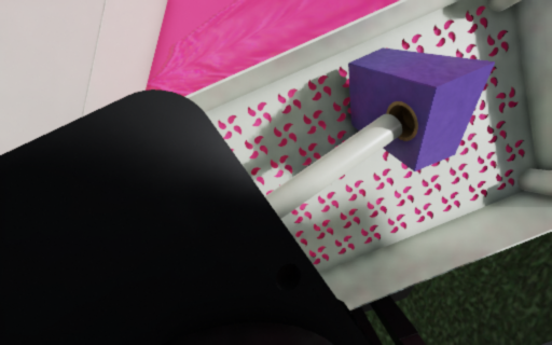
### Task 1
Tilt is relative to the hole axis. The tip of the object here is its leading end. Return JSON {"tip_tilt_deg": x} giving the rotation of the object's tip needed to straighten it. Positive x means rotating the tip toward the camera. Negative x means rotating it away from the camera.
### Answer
{"tip_tilt_deg": 3.9}
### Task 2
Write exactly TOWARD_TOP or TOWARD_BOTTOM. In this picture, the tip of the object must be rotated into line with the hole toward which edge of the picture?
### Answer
TOWARD_BOTTOM
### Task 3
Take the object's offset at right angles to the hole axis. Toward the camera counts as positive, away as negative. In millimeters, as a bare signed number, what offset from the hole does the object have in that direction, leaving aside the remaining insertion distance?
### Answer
-3.1
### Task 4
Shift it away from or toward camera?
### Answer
Toward
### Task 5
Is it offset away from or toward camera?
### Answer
Away
